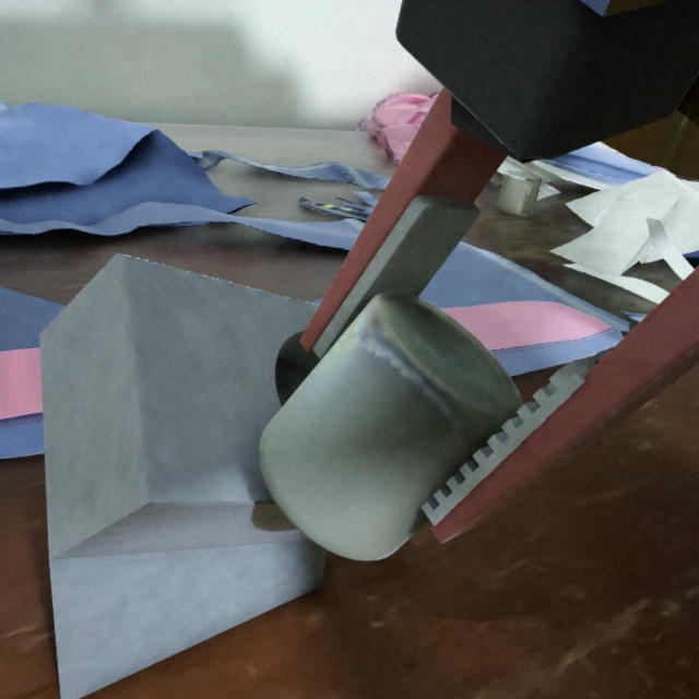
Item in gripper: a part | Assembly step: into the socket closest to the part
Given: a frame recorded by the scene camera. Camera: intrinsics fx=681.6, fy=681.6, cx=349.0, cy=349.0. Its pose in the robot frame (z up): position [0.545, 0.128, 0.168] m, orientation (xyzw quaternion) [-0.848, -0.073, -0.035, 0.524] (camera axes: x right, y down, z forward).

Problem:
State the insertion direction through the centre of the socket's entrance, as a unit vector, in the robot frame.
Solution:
[-0.62, 0.28, -0.73]
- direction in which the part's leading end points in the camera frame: [-0.58, 0.68, 0.44]
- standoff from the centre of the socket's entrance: 11.1 mm
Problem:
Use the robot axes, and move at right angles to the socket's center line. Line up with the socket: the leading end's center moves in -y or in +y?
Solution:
+y
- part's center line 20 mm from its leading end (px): [387, 427]
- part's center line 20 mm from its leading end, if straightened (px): [399, 454]
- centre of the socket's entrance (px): [333, 396]
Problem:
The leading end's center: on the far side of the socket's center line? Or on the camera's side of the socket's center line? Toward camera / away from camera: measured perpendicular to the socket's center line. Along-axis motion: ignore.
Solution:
camera's side
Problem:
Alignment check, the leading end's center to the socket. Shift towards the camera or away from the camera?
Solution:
away
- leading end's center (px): [331, 485]
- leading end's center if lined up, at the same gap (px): [363, 379]
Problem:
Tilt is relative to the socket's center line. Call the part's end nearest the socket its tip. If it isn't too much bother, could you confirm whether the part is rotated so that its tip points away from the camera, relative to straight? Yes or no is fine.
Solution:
No
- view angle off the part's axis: 54°
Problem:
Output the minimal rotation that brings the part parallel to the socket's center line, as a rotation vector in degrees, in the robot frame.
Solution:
[12, 12, -6]
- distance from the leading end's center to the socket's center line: 33.5 mm
